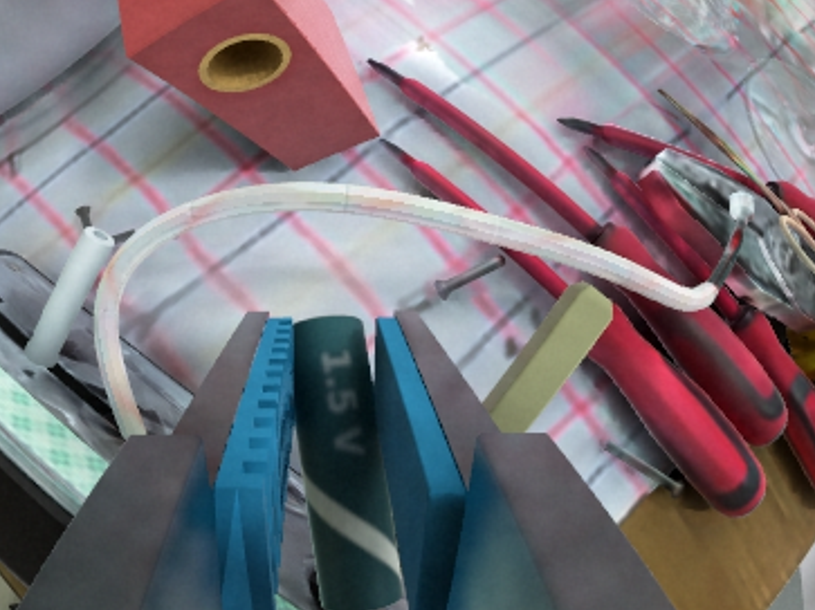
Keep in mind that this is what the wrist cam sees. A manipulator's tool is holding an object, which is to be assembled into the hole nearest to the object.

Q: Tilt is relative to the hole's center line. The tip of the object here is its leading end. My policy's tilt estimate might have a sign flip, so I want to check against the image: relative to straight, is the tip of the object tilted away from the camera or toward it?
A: The tip is tilted away from the camera.
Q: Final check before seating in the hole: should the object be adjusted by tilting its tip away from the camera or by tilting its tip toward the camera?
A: It should be adjusted by tilting its tip 5° toward the camera.
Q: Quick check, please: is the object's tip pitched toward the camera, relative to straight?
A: No
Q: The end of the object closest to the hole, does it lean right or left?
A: It leans right.
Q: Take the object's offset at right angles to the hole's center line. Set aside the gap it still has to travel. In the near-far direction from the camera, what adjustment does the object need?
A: Move it nearer the camera.
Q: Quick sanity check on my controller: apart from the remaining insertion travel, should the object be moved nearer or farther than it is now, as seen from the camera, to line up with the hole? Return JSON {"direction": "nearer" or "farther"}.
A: {"direction": "nearer"}
